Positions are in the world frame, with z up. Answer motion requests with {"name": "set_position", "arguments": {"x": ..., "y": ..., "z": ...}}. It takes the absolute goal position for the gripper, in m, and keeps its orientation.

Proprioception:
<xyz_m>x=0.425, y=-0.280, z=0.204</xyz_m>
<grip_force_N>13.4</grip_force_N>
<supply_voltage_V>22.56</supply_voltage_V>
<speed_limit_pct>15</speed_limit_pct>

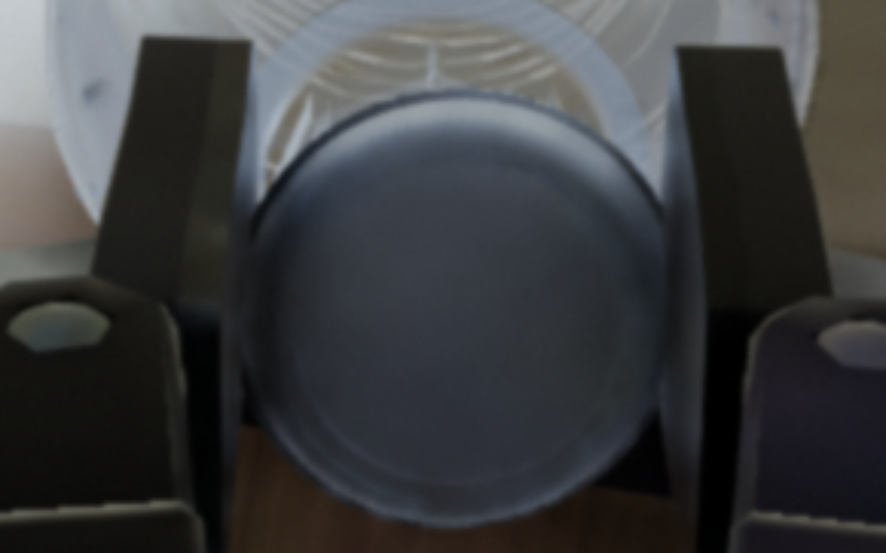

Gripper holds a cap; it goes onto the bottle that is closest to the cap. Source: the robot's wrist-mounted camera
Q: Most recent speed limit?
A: 15%
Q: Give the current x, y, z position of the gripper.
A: x=0.425, y=-0.280, z=0.204
